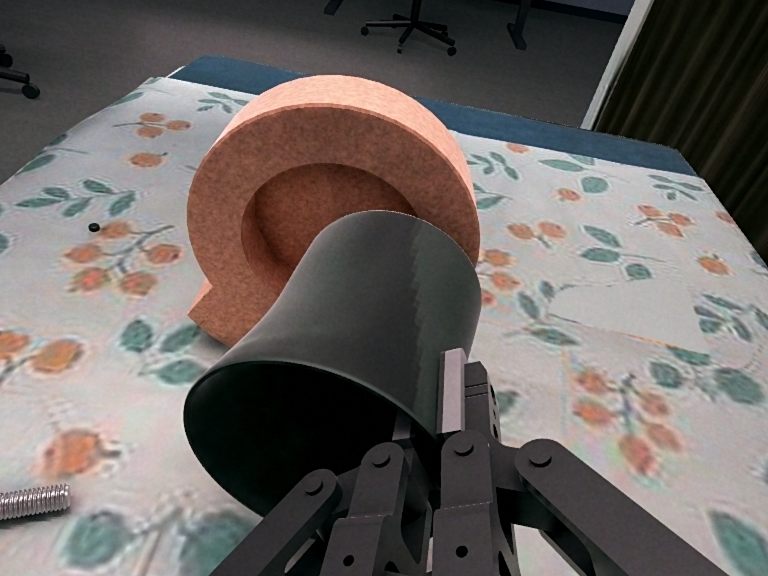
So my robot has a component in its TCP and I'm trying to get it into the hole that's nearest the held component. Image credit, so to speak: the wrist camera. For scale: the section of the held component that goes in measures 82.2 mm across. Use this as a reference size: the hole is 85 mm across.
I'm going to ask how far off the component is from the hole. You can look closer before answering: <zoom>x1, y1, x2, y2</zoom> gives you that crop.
<zoom>160, 0, 630, 470</zoom>
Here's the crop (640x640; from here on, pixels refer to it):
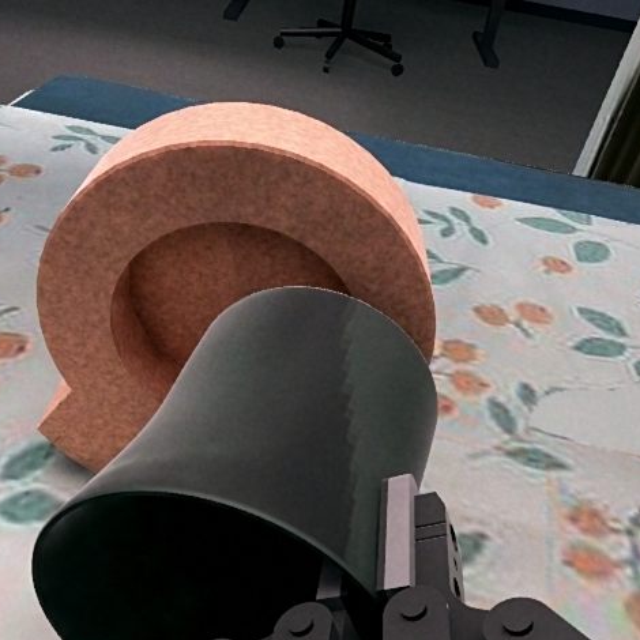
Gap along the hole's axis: 13.9 mm
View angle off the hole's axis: 36°
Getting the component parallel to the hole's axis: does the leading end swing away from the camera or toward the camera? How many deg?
1° toward
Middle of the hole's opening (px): [235, 338]
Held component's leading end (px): [314, 395]
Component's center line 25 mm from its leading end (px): [294, 442]
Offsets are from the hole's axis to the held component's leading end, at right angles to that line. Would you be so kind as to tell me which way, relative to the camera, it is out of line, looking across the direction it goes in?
Away from the camera
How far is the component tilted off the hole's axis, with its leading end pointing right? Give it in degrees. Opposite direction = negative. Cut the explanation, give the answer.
+12
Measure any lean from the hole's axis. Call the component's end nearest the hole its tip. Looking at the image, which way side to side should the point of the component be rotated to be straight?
Left
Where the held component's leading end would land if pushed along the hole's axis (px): [315, 370]
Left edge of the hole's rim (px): [109, 319]
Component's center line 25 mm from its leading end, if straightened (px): [310, 446]
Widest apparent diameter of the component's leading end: 247 px
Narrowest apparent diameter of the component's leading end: 193 px
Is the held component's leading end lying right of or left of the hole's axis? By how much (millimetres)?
28.8 mm right
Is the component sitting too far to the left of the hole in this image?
No
